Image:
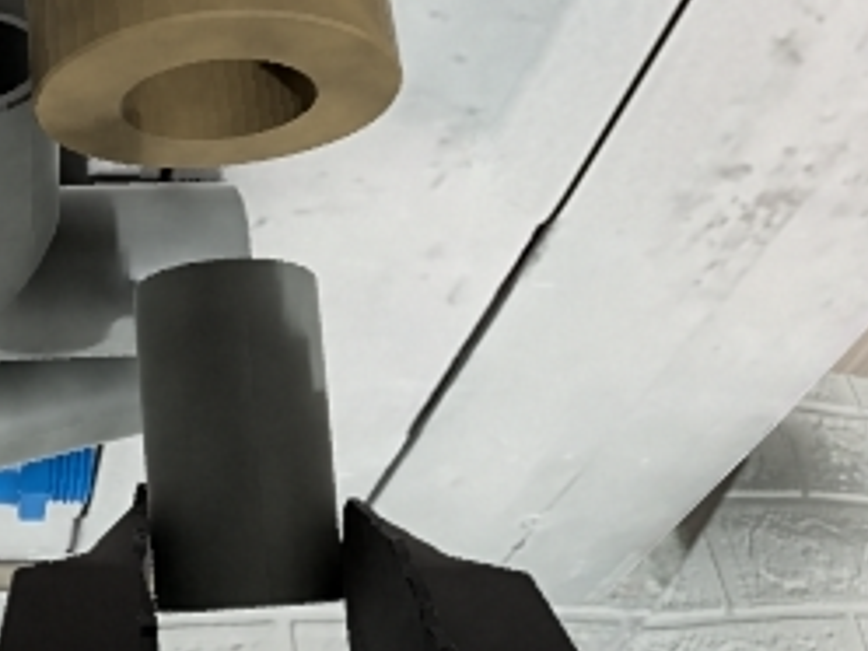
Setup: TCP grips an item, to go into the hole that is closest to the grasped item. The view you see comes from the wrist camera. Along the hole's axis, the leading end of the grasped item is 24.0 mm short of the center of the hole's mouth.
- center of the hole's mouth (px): (218, 102)
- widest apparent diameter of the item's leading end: 184 px
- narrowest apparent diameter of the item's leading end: 50 px
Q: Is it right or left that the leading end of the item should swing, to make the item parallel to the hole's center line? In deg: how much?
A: 1 degree left
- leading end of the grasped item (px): (224, 284)
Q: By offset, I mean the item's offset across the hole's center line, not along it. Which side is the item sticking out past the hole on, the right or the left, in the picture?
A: left
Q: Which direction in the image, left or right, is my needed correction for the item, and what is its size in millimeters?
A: Right, 1.6 mm
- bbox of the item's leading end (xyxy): [132, 256, 316, 308]
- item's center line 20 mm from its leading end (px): (238, 451)
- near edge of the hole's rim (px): (214, 59)
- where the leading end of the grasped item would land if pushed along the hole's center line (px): (205, 101)
